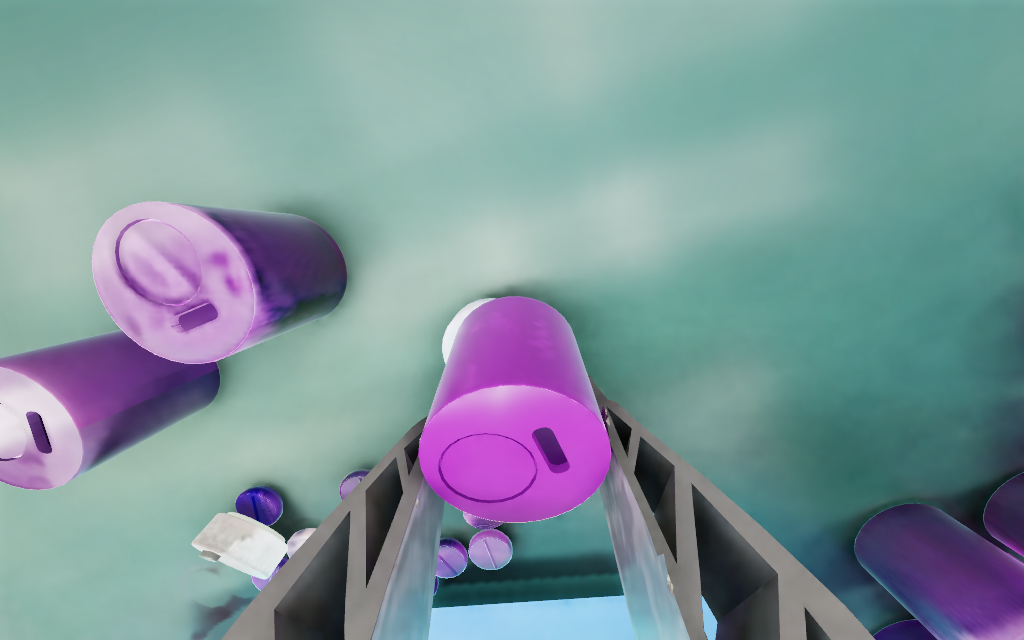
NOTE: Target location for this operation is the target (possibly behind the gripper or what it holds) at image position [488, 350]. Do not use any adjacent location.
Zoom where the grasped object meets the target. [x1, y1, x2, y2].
[380, 290, 630, 540]
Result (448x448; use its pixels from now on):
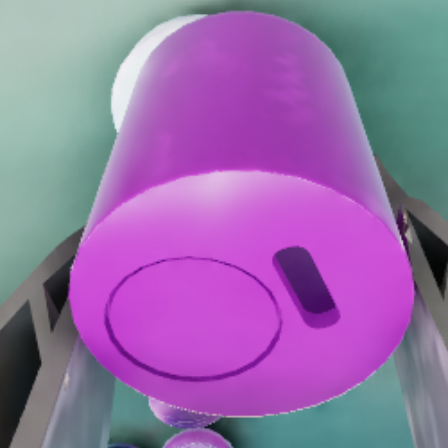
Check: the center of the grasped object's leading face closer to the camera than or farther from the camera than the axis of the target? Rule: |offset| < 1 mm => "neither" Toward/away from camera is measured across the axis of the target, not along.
closer
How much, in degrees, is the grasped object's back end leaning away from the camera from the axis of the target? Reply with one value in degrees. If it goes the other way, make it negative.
11
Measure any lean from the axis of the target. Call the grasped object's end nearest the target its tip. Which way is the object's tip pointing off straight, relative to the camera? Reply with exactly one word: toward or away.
toward
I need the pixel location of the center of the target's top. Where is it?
(195, 108)
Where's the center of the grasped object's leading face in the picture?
(241, 111)
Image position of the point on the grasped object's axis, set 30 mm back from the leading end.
(241, 309)
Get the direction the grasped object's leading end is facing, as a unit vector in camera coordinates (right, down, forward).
[0.01, -0.43, 0.90]
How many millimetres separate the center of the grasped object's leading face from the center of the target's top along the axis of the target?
4.6 mm
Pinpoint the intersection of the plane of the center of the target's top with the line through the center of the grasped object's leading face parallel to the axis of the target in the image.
(242, 99)
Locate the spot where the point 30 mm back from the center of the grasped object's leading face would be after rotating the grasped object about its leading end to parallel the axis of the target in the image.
(233, 247)
